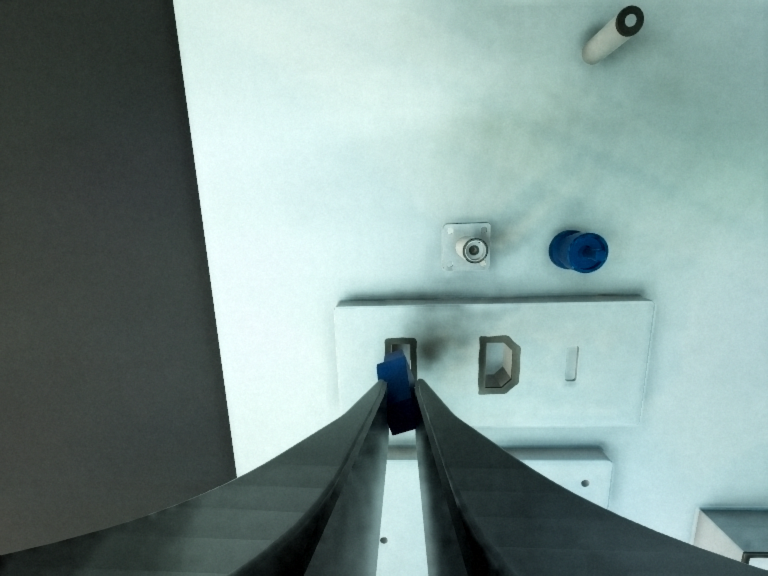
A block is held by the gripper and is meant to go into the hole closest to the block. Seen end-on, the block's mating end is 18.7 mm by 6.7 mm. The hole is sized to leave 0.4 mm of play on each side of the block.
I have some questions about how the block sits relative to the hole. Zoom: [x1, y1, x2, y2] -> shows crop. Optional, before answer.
[330, 300, 470, 440]
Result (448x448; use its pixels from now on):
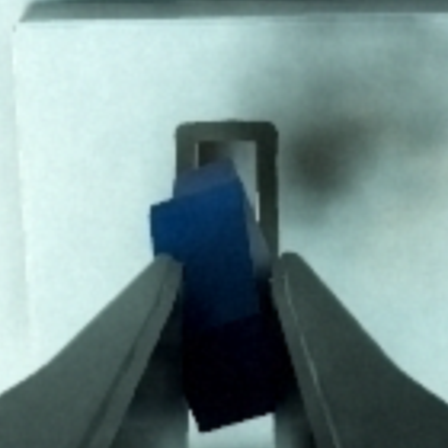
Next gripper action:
Twist the block 19 degrees clockwise, as seen from its tail end. Shift the block 1.9 mm farther from the camera. Then guide it straight in.
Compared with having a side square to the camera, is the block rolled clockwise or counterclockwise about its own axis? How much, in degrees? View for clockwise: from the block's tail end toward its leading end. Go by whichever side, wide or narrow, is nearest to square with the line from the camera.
21 degrees counterclockwise
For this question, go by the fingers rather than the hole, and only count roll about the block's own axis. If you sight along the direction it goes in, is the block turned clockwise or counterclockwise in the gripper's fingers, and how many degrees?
Counterclockwise, 19 degrees
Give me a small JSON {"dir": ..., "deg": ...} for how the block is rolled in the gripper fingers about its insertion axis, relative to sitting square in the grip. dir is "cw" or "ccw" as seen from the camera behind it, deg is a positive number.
{"dir": "ccw", "deg": 19}
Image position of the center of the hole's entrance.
(227, 217)
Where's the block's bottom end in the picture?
(231, 238)
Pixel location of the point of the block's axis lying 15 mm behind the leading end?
(231, 310)
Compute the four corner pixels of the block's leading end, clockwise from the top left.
(174, 174), (231, 155), (288, 301), (232, 318)
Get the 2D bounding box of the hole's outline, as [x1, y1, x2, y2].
[194, 140, 259, 292]
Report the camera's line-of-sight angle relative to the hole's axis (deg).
25
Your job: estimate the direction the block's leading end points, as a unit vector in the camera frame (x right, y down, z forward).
[0.06, -0.22, 0.97]
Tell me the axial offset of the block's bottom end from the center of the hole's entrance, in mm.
9.5
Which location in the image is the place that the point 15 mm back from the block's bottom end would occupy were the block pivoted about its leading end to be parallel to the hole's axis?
(233, 307)
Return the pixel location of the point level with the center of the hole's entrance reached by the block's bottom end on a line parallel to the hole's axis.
(231, 202)
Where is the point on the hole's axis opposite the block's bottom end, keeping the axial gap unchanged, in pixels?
(227, 254)
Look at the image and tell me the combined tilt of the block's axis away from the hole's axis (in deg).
1
